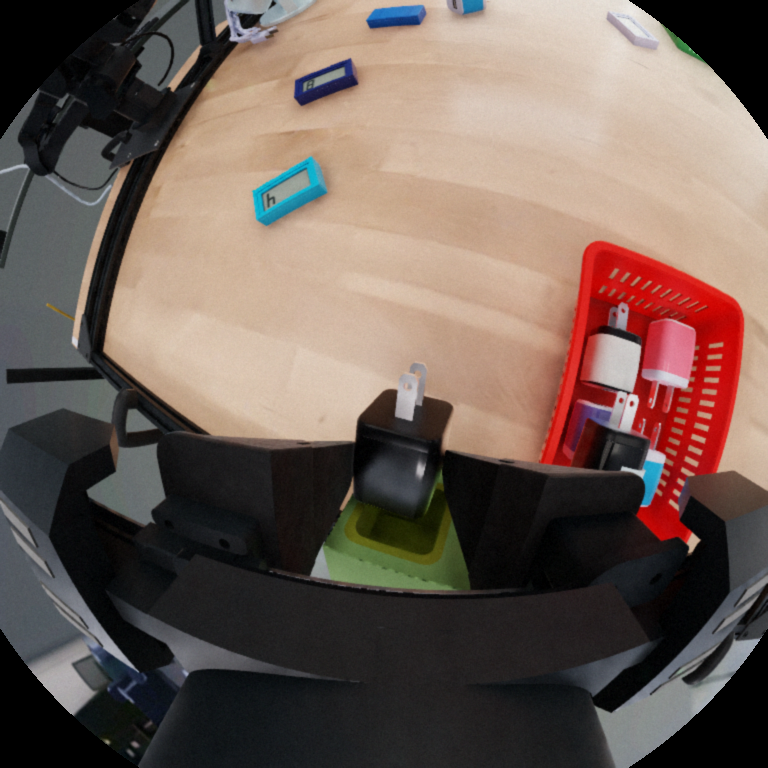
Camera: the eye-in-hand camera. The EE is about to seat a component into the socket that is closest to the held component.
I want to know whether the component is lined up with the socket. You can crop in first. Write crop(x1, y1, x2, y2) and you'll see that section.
crop(270, 340, 590, 660)
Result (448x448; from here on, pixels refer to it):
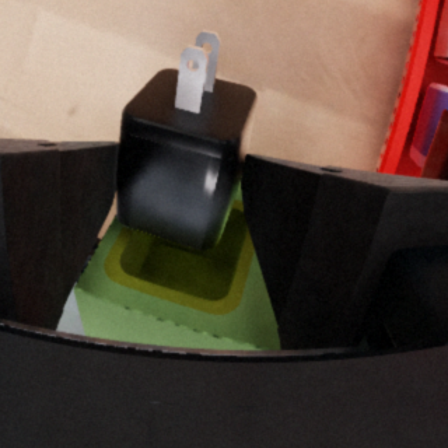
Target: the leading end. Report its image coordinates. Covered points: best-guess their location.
[179, 208]
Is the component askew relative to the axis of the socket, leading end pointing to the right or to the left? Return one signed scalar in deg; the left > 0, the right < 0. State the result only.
1.4
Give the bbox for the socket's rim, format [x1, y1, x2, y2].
[113, 186, 252, 305]
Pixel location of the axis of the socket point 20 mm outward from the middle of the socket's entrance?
[194, 199]
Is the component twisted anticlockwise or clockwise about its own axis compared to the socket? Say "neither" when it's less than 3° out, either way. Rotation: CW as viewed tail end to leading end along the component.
neither
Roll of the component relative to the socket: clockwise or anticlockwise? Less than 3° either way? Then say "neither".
neither
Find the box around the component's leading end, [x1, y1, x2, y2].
[113, 168, 235, 258]
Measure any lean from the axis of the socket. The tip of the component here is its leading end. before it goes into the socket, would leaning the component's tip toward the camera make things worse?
yes
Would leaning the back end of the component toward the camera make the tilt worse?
No
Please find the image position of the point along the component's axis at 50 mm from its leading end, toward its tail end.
[200, 60]
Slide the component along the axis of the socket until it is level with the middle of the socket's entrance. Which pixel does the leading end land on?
[178, 213]
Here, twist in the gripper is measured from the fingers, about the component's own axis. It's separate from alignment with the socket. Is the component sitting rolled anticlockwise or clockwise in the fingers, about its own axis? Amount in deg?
clockwise, 16.4°
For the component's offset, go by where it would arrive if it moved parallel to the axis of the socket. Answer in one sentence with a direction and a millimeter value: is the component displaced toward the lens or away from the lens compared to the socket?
It is displaced 10.0 mm away from the lens.
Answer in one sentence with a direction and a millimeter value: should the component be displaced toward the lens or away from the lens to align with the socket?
It should be displaced 10.0 mm toward the lens.
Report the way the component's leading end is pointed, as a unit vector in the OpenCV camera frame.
[-0.08, 0.91, 0.40]
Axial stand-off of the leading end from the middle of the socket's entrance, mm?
2.5 mm
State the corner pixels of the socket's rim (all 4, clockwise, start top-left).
[156, 186], [252, 213], [225, 305], [113, 269]
